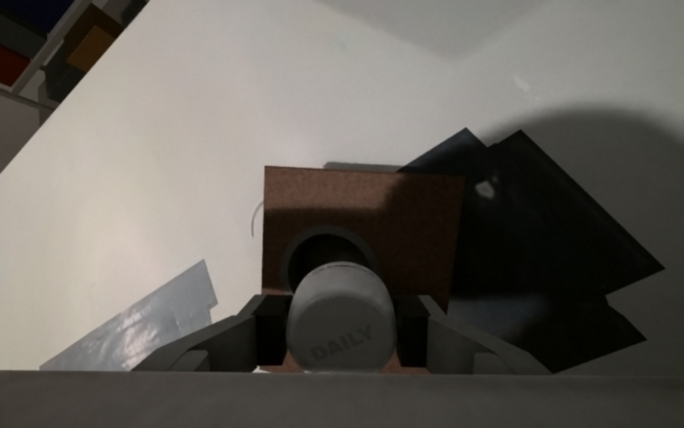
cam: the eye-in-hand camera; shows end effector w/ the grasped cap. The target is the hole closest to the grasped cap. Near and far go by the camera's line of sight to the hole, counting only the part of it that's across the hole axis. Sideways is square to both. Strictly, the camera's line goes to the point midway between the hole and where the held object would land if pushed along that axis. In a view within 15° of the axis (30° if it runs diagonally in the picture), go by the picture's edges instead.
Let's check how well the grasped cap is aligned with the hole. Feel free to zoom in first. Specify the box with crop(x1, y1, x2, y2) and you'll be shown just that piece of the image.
crop(210, 180, 450, 420)
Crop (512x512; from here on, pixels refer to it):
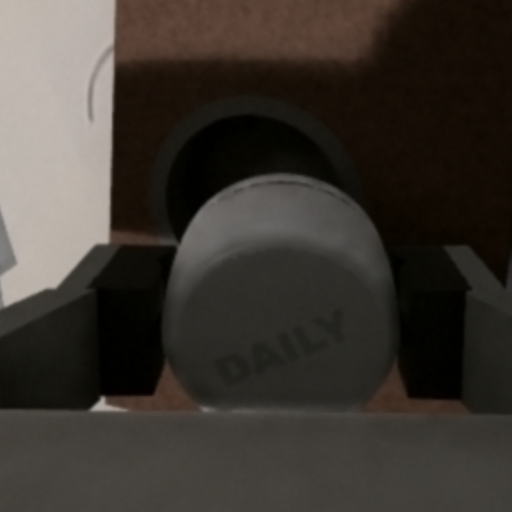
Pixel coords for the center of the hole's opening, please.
[252, 206]
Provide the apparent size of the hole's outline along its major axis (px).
187 px
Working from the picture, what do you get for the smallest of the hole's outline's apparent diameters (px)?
171 px
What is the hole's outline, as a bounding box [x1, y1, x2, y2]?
[165, 115, 345, 293]
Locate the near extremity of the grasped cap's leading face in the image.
[327, 182]
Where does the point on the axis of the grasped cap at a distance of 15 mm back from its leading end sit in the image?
[280, 325]
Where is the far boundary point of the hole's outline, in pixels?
[214, 280]
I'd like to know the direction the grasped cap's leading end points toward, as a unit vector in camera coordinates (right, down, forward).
[0.01, -0.19, 0.98]
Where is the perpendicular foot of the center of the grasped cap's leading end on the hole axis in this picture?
[224, 248]
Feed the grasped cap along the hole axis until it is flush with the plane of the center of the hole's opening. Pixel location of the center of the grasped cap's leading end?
[298, 221]
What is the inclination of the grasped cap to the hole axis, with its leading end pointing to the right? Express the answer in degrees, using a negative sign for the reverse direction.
-12
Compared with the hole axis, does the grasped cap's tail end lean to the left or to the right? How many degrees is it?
Right, 12 degrees
